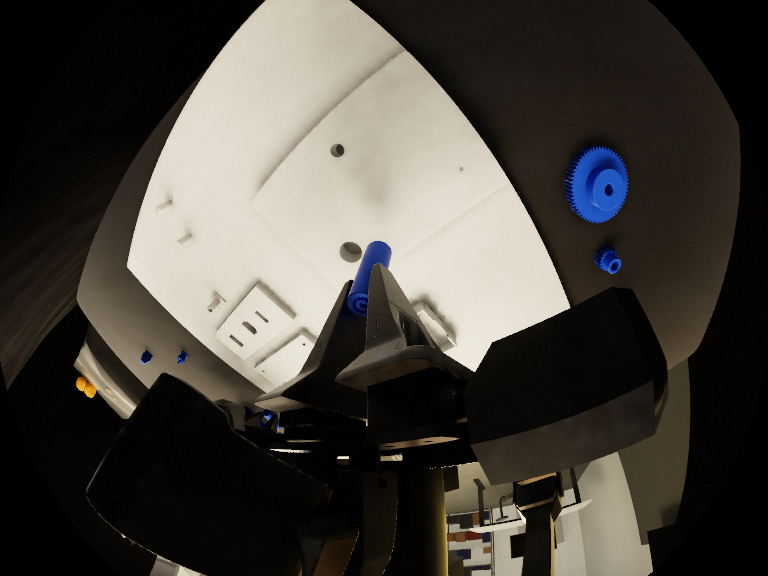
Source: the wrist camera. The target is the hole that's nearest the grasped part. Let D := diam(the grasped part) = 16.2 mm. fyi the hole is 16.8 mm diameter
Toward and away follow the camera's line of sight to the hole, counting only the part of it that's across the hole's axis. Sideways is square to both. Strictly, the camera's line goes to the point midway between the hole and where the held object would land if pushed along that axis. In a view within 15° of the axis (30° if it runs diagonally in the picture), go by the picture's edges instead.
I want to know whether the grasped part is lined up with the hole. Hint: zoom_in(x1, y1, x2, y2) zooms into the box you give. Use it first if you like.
zoom_in(300, 160, 460, 320)
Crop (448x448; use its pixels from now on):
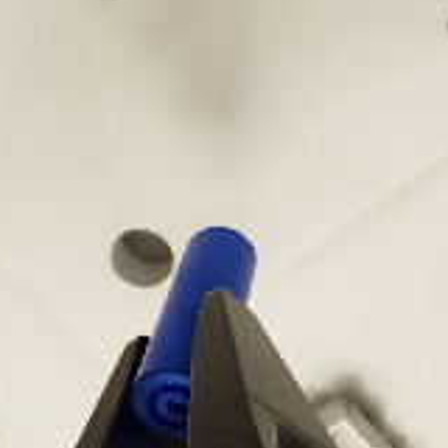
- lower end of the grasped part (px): x=221, y=257
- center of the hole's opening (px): x=141, y=258
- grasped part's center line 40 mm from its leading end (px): x=185, y=374
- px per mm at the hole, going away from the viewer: 3.4
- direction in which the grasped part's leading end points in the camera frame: [0.14, -0.63, 0.76]
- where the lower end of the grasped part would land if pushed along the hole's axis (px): x=231, y=217
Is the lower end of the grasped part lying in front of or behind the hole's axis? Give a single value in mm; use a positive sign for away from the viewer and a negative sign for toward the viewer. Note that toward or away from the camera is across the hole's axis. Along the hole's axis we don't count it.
-19.8
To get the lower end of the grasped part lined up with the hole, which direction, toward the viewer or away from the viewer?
away
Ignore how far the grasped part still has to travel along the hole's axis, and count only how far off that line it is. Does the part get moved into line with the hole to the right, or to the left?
left
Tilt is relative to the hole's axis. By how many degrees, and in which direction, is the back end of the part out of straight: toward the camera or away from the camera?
6°, away from the camera
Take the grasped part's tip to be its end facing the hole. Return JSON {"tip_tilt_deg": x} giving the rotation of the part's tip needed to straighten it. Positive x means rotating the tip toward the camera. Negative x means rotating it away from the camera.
{"tip_tilt_deg": -6}
